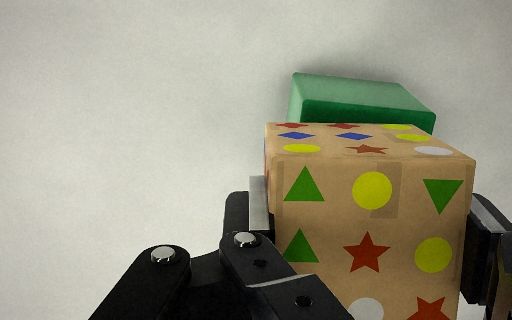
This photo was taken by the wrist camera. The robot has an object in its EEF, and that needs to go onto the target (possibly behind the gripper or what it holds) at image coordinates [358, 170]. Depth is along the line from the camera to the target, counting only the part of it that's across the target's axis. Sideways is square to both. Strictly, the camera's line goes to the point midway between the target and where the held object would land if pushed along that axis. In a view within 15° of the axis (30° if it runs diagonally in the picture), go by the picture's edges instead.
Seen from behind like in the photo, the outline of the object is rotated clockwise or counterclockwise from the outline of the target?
counterclockwise

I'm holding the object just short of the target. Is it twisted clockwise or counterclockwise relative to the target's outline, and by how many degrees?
Counterclockwise, 5 degrees.

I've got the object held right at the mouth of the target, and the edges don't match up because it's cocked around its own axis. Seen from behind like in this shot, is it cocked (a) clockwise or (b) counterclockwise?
b

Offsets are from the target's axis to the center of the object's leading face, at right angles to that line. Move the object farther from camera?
No

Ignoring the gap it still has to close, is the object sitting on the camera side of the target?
No

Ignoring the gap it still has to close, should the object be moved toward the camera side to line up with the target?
Yes

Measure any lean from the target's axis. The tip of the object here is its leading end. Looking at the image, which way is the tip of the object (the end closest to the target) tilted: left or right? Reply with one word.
left

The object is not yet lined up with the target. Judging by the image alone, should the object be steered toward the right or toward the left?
Toward the right

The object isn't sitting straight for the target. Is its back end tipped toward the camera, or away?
Toward

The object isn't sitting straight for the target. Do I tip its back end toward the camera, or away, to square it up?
Away

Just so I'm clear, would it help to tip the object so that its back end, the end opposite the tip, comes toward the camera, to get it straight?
No
